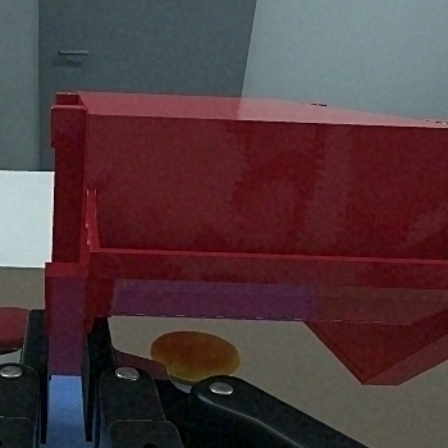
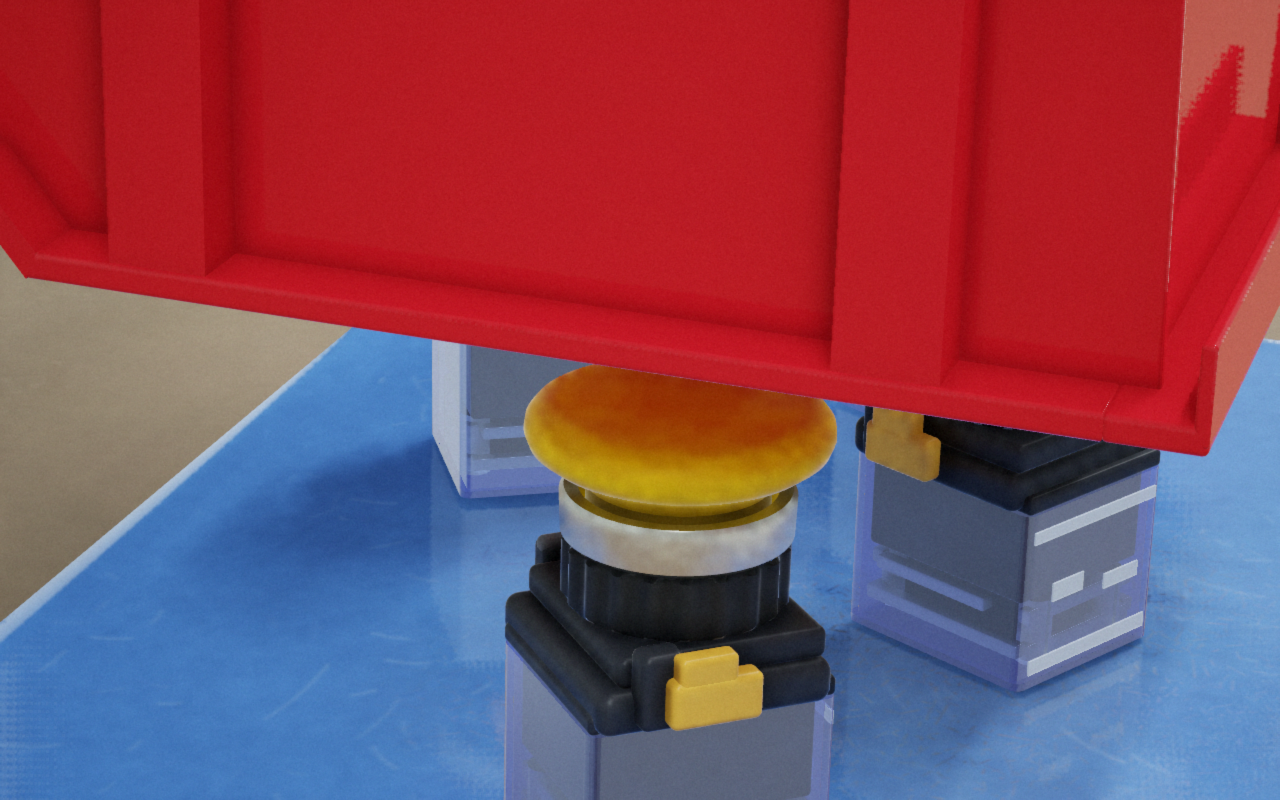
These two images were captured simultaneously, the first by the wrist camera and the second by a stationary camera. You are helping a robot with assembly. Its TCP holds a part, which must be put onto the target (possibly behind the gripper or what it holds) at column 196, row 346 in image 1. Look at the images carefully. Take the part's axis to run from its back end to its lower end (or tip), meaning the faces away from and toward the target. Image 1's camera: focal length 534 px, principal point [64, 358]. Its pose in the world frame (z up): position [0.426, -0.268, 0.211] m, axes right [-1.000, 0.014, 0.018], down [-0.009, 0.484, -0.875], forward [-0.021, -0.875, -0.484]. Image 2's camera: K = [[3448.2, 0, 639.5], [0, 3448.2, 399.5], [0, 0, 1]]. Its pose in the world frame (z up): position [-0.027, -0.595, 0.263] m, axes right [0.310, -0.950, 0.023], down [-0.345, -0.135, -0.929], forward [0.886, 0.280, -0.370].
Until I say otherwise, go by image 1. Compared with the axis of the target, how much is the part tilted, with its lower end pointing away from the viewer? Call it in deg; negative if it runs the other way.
-1
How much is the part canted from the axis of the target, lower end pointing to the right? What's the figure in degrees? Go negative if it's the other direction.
-1
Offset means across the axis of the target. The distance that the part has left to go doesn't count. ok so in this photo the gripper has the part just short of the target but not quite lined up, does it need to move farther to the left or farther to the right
farther to the right
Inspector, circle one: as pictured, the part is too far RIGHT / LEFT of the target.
Left
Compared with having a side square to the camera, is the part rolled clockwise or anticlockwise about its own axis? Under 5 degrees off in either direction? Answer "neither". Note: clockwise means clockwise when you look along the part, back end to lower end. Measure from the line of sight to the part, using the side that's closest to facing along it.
anticlockwise
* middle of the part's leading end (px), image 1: [180, 296]
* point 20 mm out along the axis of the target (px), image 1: [202, 305]
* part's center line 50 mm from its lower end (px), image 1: [198, 175]
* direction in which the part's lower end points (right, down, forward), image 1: [-0.04, 0.88, 0.48]
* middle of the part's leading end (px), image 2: [728, 210]
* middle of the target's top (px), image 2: [680, 398]
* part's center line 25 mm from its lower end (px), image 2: [735, 20]
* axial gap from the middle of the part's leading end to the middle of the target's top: 22.5 mm
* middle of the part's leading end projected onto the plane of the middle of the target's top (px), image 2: [722, 376]
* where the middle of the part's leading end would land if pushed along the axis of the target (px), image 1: [173, 343]
